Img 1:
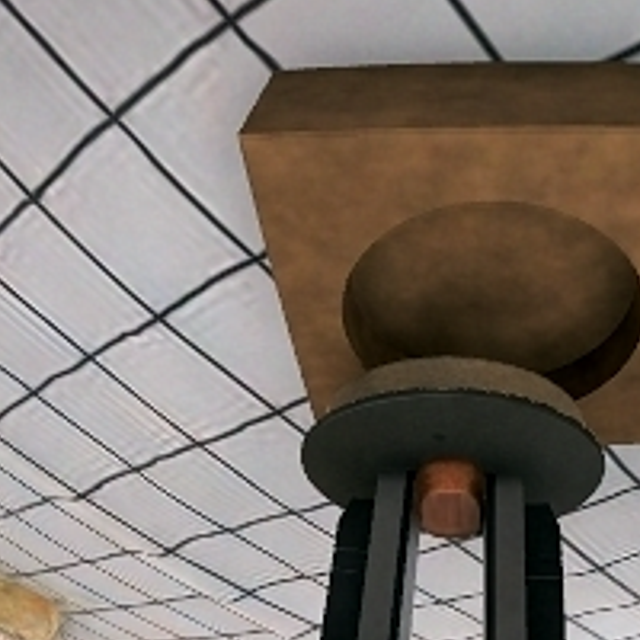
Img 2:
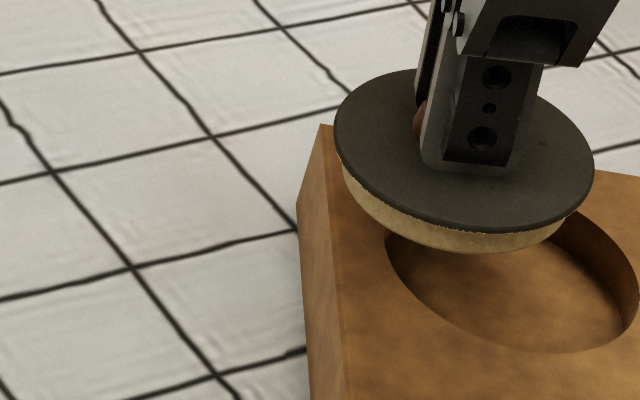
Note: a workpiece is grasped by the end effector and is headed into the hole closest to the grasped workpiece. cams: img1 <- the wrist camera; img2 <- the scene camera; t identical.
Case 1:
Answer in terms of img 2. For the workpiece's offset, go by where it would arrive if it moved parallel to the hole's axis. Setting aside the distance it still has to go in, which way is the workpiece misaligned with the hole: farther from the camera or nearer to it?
Farther

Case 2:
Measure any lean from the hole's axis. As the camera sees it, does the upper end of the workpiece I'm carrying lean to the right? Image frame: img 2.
No

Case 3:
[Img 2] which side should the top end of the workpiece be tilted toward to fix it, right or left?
right

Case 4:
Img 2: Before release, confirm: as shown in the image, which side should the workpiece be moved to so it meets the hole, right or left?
Right

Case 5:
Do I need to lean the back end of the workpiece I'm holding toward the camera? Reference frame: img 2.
No.

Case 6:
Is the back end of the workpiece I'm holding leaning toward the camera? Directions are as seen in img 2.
Yes.

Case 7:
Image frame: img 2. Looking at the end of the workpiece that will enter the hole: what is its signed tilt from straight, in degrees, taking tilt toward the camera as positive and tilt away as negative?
-2°
